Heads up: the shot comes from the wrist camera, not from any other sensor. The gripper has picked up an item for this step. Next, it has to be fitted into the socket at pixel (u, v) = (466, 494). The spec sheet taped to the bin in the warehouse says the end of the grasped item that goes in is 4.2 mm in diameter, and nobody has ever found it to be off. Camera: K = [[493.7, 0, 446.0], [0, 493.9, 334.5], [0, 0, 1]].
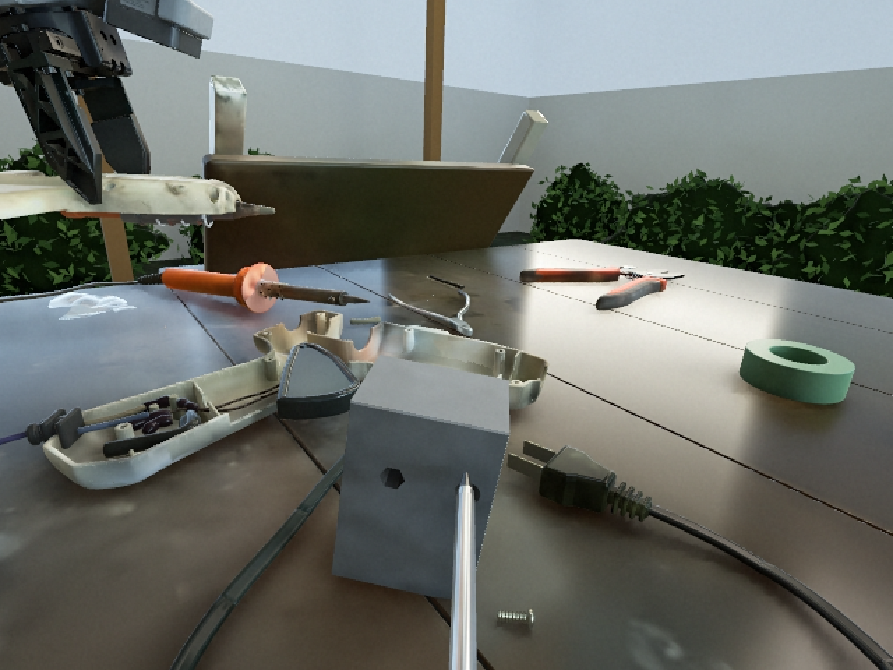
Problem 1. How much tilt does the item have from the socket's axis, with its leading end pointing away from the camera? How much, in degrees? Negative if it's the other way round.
-1
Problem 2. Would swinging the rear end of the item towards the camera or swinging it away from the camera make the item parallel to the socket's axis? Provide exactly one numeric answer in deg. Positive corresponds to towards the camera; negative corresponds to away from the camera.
1
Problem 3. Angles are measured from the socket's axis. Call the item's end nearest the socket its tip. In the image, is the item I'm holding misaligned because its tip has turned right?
No
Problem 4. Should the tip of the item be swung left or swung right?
It should be swung right.
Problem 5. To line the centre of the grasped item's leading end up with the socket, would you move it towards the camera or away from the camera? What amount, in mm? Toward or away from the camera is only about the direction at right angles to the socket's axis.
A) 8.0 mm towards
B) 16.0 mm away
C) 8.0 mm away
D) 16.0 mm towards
C
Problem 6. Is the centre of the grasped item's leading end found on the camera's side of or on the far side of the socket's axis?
camera's side
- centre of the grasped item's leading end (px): (465, 473)
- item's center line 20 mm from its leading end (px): (465, 532)
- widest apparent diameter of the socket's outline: 27 px
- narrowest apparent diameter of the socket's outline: 22 px
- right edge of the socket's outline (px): (480, 495)
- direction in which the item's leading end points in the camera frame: [0.04, -0.36, 0.93]
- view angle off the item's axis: 37°
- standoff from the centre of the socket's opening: 2.5 mm
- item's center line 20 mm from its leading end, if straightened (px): (458, 530)
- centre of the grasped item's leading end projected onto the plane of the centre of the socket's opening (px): (466, 467)
